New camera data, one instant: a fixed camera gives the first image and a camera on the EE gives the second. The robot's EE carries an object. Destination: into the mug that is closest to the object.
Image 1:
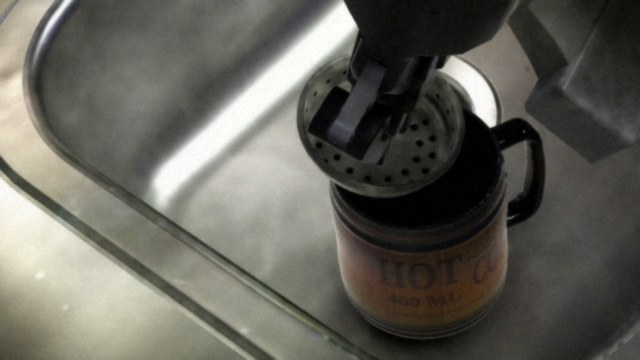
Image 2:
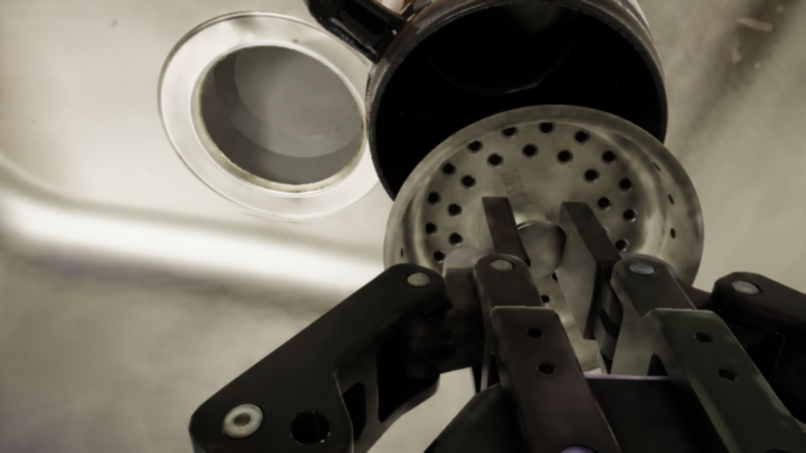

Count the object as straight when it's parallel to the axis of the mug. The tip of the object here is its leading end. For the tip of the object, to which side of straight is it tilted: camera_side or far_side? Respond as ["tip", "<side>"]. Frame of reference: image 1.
["tip", "far_side"]
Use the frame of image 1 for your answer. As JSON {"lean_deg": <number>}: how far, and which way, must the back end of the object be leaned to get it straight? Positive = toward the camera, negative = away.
{"lean_deg": -7}
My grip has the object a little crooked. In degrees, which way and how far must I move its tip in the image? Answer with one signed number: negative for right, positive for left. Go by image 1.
-10°
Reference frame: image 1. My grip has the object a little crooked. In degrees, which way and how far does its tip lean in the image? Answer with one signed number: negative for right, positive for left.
10°
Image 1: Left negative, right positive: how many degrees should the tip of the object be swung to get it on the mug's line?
10°
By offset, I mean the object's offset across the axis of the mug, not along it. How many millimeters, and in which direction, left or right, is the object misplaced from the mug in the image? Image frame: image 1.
19.2 mm, left
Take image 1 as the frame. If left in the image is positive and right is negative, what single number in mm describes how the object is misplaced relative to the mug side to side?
+19.2 mm
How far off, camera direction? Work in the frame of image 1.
5.9 mm too far from the camera.
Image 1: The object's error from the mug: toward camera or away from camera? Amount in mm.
Away from camera, 5.9 mm.
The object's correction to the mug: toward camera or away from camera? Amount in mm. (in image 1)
Toward camera, 5.9 mm.
